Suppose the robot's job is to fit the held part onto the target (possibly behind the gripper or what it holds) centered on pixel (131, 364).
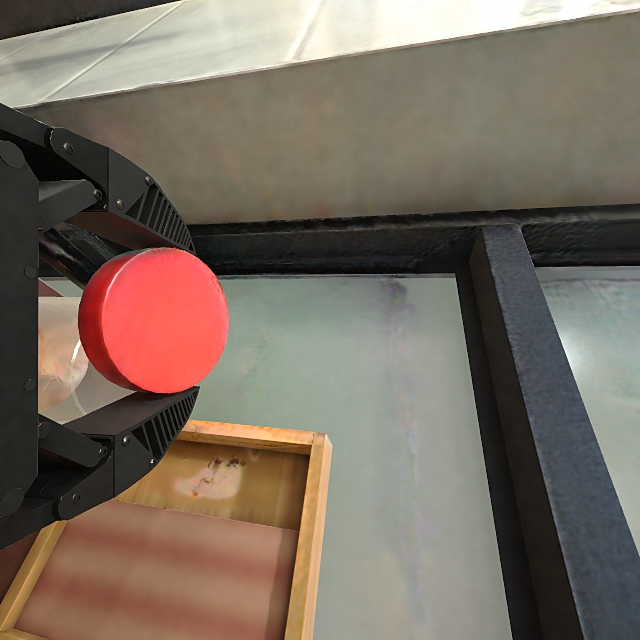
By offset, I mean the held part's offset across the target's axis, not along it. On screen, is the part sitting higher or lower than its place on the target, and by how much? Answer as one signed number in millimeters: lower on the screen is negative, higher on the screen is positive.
+24 mm
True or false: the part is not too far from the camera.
True
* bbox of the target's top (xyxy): [70, 304, 171, 427]
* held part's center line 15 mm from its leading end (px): (178,320)
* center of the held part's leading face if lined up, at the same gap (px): (158,365)
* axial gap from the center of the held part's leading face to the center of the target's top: 17 mm
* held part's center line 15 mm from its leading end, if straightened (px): (183,321)
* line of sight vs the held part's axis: 36.5°
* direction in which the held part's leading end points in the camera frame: [-0.91, 0.01, 0.42]
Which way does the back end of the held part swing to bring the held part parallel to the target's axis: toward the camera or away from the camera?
away
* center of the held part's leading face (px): (158,320)
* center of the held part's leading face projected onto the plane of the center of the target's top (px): (130,319)
